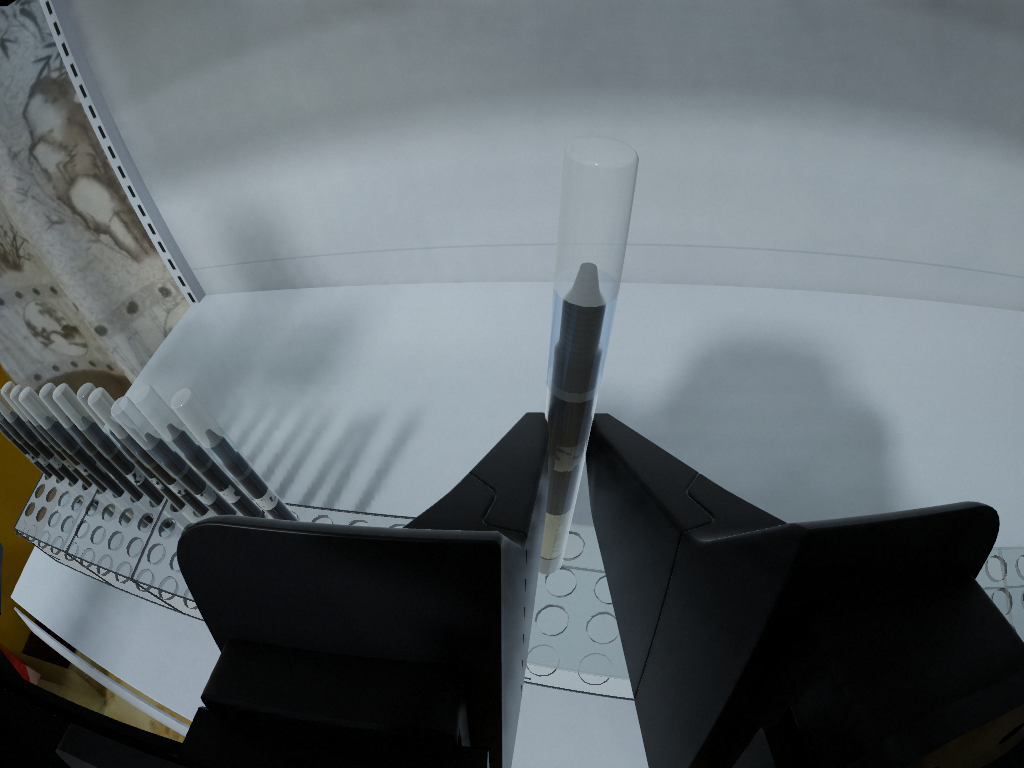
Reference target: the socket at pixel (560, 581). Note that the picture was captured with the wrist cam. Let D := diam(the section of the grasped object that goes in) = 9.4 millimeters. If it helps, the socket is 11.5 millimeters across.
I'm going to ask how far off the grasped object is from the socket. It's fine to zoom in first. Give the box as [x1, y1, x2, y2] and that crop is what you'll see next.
[450, 470, 630, 650]
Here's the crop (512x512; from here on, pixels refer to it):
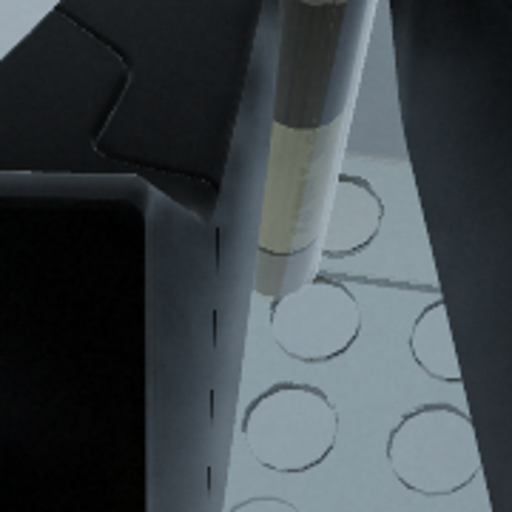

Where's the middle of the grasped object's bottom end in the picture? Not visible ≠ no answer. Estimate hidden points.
(275, 262)

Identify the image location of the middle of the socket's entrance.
(314, 317)

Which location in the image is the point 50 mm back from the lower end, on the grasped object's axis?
(311, 35)

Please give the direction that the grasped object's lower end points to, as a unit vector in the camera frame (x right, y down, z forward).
[0.00, 0.66, 0.75]

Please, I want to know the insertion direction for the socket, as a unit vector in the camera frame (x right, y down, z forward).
[0.17, 0.67, 0.72]

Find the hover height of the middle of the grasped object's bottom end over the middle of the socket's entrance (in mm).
32.2 mm

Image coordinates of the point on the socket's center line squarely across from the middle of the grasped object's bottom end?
(288, 216)

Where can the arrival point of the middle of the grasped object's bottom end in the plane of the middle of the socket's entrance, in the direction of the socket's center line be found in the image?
(303, 357)

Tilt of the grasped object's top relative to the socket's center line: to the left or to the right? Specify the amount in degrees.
right, 10°

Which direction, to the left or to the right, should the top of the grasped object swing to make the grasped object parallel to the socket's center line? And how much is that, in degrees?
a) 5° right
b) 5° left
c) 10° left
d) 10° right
c

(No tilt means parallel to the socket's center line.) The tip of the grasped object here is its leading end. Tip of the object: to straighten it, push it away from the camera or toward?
Toward

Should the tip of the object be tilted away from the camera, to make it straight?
No

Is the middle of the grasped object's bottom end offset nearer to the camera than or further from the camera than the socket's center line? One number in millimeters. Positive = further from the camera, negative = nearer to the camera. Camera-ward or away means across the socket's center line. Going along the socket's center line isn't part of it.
-5.2

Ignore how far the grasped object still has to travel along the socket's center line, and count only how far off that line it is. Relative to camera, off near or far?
Near

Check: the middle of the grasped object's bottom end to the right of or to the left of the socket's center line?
left
